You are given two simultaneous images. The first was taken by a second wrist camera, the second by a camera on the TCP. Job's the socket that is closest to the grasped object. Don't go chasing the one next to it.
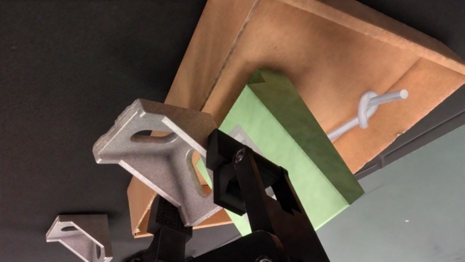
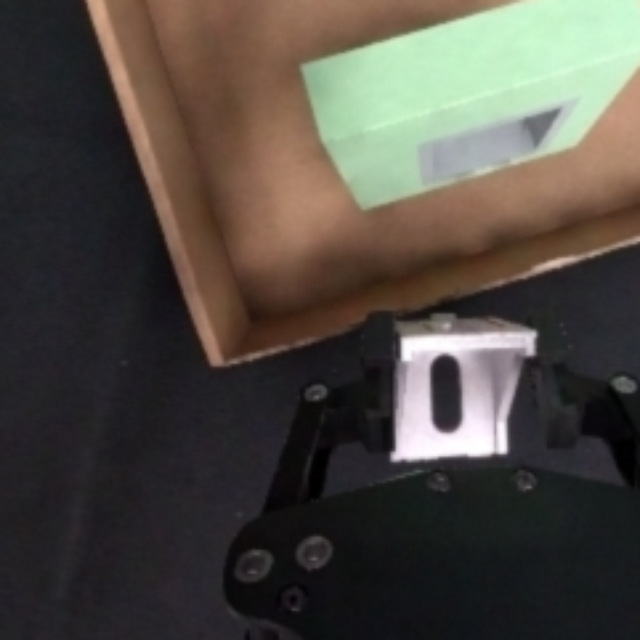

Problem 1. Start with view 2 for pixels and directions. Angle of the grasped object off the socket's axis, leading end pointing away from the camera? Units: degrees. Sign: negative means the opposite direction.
-4

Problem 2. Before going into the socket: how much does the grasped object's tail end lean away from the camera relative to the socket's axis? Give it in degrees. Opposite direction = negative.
4

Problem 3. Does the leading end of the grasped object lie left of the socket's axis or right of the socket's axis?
Left

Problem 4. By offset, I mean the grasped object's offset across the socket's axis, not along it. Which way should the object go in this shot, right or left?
It should go right.

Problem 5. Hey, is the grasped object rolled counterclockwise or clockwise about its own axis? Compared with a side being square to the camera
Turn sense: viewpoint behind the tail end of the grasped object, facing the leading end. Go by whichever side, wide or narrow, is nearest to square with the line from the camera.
Clockwise

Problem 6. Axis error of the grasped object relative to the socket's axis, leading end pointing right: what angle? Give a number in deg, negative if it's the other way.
16

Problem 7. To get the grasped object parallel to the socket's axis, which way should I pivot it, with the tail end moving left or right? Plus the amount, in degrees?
16° right

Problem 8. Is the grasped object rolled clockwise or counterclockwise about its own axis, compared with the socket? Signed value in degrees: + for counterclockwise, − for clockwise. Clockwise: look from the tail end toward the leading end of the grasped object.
-8

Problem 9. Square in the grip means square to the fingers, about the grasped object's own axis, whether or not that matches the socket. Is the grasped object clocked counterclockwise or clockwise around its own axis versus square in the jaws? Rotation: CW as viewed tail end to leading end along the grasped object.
Clockwise
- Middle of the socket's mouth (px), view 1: [244, 174]
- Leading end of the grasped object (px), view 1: [205, 166]
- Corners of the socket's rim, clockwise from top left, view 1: [237, 129], [282, 187], [250, 218], [213, 165]
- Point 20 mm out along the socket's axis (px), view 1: [220, 184]
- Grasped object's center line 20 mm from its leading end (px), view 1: [172, 167]
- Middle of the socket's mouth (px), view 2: [490, 148]
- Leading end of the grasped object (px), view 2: [453, 317]
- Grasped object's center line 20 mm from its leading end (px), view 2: [455, 391]
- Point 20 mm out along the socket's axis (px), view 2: [512, 212]
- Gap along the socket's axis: 43 mm
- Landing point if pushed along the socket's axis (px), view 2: [408, 174]
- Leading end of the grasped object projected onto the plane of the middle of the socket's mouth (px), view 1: [263, 147]

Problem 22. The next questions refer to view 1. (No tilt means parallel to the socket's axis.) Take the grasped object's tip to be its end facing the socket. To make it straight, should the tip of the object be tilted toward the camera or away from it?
The tip should be tilted 12° toward the camera.
